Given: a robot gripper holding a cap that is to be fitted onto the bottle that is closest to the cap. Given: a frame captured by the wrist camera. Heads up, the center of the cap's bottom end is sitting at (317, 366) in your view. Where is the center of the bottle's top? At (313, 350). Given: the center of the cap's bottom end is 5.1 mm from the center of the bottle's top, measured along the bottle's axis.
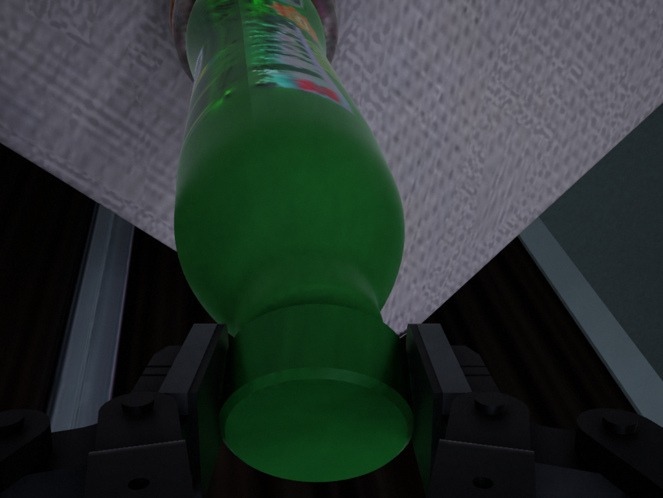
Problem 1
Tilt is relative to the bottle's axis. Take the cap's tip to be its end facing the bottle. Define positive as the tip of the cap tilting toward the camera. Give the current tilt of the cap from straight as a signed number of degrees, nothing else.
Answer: 8.5

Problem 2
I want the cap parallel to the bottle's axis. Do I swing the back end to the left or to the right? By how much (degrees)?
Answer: right, 9.1°

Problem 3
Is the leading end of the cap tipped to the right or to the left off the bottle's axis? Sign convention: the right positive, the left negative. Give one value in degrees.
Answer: 9.1

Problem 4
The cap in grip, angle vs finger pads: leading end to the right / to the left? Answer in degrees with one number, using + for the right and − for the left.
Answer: 0.1

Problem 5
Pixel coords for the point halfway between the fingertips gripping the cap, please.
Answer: (317, 375)

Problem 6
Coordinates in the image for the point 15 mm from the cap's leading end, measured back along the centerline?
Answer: (316, 424)

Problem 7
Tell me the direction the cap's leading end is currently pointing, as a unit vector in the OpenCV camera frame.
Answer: [0.00, -0.68, 0.74]

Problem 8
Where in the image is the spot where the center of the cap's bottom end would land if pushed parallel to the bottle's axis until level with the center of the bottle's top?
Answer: (314, 351)

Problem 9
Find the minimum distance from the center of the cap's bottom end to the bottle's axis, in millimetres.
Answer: 0.3 mm
